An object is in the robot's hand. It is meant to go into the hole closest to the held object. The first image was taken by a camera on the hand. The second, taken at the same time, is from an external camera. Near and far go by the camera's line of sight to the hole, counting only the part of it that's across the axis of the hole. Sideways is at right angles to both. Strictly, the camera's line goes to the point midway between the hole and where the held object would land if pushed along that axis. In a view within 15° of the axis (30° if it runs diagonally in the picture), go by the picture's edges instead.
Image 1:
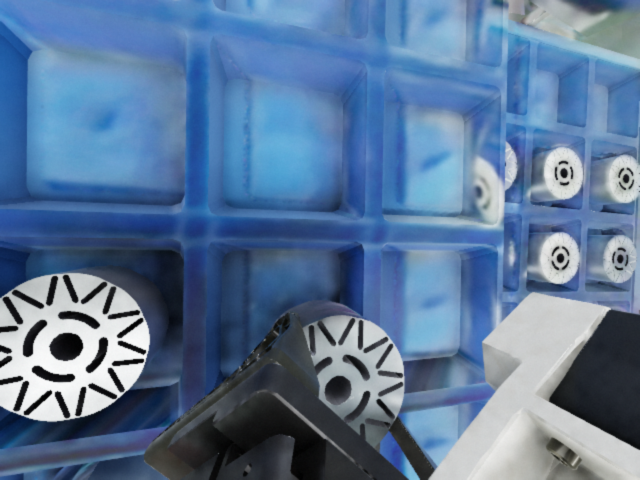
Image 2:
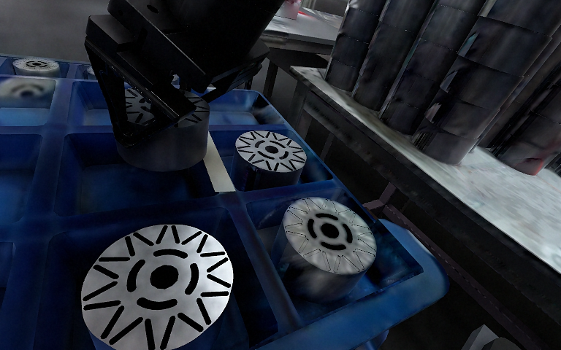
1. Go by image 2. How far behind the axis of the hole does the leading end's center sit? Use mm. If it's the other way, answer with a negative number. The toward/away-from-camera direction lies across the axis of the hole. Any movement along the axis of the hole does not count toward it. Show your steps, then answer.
Image 2: leading end at [164, 145], hole at [140, 163]
Image 1: leading end at [318, 358], hole at [290, 324]
Let g be the gap along the axis, d the offset away from image 2's camera, and s the offset to the right in image 2
s ≈ 19.7 mm
In image 2 it looks 15.1 mm out along the axis: 0.8 g + 0.6 d - 0.03 s = 15.1
In image 1 it looks 5.7 mm across the axis (right is positive): 0.84 d - 0.55 s = 5.7
Solving: g = 4.9 mm, d = 19.7 mm
Answer: 19.7

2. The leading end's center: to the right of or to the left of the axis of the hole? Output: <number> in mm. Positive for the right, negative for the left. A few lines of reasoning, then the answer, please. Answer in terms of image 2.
Leading end at [164, 145], hole at [140, 163]
Gap along the axis ≈ 4.8 mm
Pushed straight in, it lands at [164, 150]
Its miss has a component of 24.8 px to the right
Scale that way ≈ 1.26 px/mm
Offset = 24.8 / 1.26 = 19.7 mm
Answer: 19.7

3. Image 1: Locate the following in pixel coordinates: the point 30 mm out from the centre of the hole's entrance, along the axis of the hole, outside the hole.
[298, 340]

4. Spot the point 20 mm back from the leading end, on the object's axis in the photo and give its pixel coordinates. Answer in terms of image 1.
[326, 372]

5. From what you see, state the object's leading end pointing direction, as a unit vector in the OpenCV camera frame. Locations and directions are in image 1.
[-0.25, 0.01, 0.97]

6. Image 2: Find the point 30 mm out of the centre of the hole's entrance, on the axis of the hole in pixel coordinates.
[138, 132]

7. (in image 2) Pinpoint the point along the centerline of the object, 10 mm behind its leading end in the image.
[164, 136]

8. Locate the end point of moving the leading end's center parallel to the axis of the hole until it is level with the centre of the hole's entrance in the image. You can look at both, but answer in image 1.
[316, 355]

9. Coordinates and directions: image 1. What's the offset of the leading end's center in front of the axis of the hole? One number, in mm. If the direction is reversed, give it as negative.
-27.4

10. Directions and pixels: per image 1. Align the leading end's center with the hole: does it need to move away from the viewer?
no
